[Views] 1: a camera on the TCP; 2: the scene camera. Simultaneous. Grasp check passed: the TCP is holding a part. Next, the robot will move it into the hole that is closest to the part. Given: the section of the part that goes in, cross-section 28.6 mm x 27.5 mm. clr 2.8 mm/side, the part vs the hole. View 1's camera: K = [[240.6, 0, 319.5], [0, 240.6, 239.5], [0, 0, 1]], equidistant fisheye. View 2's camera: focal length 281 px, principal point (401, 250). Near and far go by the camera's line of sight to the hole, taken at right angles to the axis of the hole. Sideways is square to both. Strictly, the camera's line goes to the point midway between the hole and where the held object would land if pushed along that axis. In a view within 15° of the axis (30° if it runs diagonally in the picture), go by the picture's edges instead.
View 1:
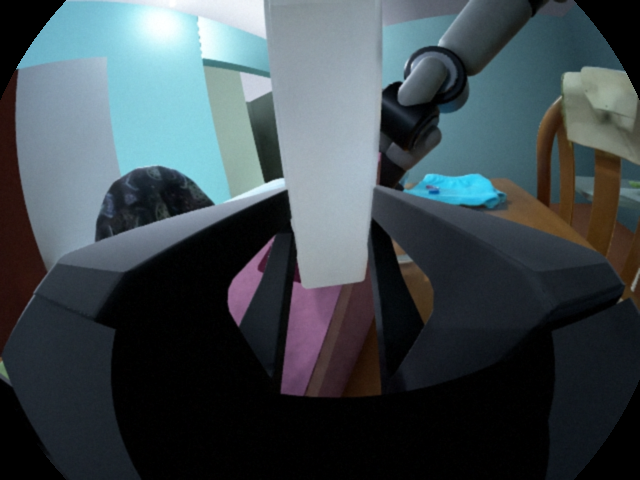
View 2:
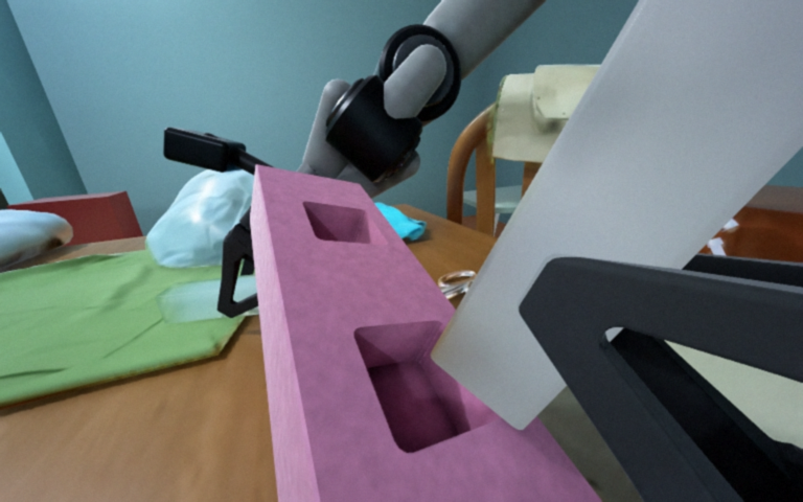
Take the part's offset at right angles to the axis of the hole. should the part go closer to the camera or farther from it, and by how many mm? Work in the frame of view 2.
closer to the camera, 14.0 mm
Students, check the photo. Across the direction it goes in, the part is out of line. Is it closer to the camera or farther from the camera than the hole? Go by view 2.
Farther
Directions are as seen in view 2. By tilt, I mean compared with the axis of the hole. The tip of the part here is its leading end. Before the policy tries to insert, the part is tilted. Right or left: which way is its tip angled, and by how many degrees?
Right, 2 degrees
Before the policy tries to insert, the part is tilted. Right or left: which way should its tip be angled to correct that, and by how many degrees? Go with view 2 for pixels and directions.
Left, 2 degrees
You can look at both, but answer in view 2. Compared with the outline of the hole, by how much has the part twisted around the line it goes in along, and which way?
Anticlockwise, 27°.
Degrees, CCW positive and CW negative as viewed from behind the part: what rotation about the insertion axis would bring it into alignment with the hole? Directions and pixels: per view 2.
-27°
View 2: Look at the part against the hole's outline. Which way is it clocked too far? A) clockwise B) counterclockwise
B
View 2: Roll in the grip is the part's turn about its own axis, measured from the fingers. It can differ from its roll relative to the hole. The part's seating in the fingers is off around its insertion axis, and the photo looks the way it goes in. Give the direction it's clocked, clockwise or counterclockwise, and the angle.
counterclockwise, 11°
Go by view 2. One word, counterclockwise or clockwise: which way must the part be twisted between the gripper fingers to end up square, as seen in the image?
clockwise
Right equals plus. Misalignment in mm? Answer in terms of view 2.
12.2 mm
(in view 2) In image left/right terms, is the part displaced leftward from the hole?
No
